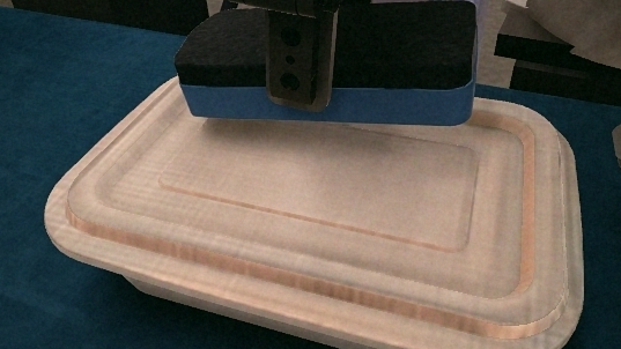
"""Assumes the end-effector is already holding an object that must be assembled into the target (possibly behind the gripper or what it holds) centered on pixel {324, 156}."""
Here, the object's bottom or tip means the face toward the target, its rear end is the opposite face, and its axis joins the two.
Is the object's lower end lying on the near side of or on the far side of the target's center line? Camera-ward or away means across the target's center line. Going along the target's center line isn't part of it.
far side
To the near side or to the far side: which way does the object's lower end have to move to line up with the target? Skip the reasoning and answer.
near side
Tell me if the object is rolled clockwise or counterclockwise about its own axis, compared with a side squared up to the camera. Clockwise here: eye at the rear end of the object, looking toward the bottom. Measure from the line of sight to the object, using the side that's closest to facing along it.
clockwise
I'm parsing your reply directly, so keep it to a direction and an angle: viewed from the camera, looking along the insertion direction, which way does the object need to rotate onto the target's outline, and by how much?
clockwise 2°
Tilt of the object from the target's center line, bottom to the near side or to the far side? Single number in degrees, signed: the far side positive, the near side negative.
-2
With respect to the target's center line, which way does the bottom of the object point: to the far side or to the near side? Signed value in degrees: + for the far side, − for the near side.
-2
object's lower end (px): [327, 85]
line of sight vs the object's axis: 61 degrees
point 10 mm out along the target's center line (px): [323, 135]
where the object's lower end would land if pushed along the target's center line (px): [328, 115]
